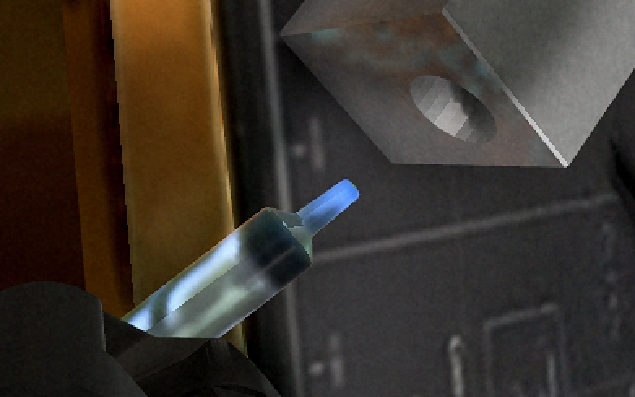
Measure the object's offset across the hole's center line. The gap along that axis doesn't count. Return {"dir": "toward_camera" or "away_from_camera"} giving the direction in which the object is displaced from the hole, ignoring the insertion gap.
{"dir": "toward_camera"}
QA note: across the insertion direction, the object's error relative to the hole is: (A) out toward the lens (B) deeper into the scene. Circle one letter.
A
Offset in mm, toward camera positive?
1 mm
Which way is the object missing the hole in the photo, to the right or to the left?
It's missing it to the left.
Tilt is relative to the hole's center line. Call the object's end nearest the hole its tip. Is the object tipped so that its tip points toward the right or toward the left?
Its tip points toward the right.
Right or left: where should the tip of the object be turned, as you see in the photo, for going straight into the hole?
left
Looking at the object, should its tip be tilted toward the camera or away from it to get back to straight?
away
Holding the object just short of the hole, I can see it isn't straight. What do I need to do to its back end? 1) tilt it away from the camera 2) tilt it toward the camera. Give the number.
2
